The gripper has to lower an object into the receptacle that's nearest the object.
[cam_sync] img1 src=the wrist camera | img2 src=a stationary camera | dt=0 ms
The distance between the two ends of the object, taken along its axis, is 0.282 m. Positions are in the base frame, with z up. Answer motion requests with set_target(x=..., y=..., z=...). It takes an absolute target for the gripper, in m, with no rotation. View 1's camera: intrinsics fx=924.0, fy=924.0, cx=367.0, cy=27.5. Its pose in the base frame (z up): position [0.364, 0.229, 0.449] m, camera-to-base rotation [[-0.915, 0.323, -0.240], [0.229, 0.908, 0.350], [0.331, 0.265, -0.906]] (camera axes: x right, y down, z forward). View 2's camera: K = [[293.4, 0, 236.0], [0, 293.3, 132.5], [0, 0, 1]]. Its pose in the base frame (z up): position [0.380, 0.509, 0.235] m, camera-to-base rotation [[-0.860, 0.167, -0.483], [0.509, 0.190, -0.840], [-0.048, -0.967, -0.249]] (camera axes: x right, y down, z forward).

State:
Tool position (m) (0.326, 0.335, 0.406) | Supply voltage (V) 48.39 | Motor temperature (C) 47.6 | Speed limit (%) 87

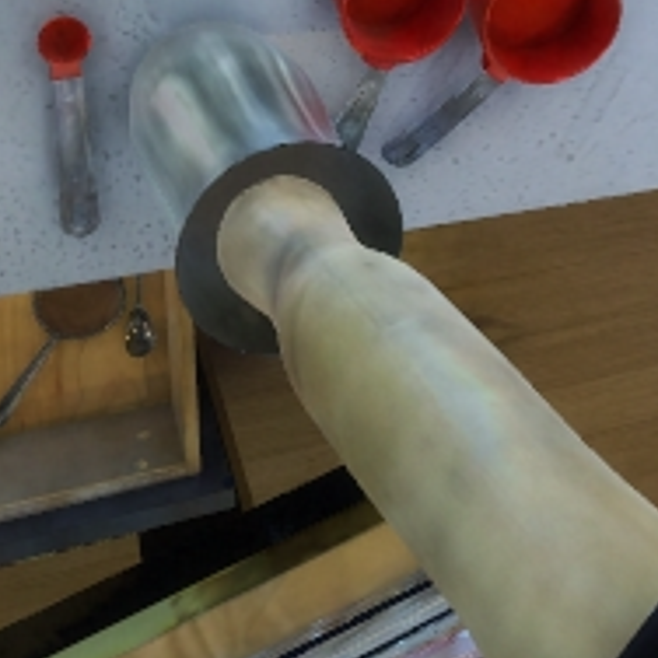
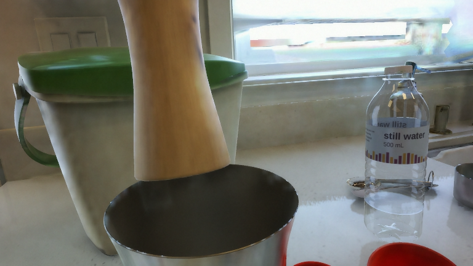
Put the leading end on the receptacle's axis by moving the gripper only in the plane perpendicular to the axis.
set_target(x=0.322, y=0.346, z=0.406)

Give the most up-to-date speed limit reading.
87%
